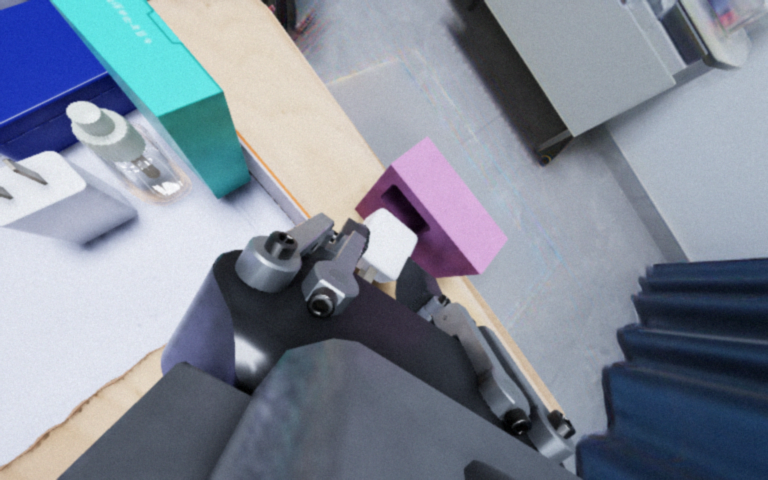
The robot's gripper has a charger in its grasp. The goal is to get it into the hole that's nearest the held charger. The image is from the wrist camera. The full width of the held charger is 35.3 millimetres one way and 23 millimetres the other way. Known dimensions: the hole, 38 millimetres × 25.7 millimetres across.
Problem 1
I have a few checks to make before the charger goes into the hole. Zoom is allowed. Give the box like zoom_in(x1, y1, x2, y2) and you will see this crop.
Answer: zoom_in(310, 150, 460, 300)
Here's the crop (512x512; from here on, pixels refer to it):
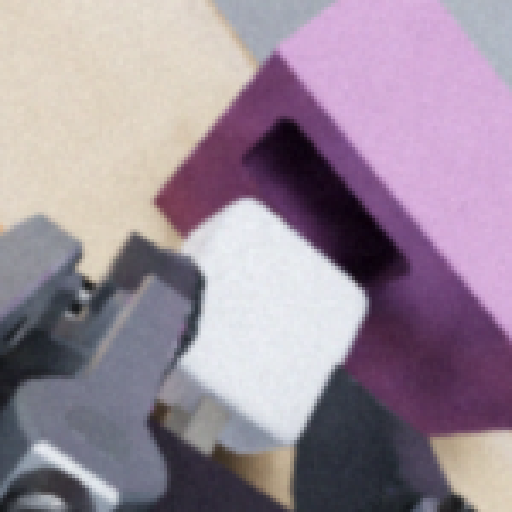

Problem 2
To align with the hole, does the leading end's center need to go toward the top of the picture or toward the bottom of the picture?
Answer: Up

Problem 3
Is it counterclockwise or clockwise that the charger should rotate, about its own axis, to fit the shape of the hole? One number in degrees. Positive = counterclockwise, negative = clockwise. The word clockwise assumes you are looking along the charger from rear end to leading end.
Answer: 5

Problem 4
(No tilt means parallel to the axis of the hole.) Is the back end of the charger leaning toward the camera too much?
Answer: Yes

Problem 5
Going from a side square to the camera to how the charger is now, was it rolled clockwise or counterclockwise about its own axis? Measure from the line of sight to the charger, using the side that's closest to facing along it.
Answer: Clockwise

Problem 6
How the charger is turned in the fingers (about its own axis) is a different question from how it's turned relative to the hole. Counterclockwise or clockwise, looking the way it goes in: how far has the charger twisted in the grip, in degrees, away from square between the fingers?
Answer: clockwise, 7 degrees

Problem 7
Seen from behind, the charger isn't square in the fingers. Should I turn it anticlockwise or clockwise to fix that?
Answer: anticlockwise

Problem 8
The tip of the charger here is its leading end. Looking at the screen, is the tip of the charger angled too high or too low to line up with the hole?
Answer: Too high

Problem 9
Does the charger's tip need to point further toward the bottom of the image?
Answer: Yes

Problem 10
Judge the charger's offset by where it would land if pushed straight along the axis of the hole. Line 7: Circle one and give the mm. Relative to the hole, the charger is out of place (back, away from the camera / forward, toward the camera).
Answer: Back, away from the camera, 10.8 mm

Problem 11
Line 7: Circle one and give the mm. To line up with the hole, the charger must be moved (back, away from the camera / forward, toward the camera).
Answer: Forward, toward the camera, 10.8 mm
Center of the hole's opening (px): (322, 212)
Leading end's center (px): (285, 256)
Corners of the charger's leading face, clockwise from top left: (202, 225), (254, 189), (372, 290), (312, 314)
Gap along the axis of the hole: 7.0 mm
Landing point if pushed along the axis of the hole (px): (307, 236)
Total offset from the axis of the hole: 10.9 mm
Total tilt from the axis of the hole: 17°
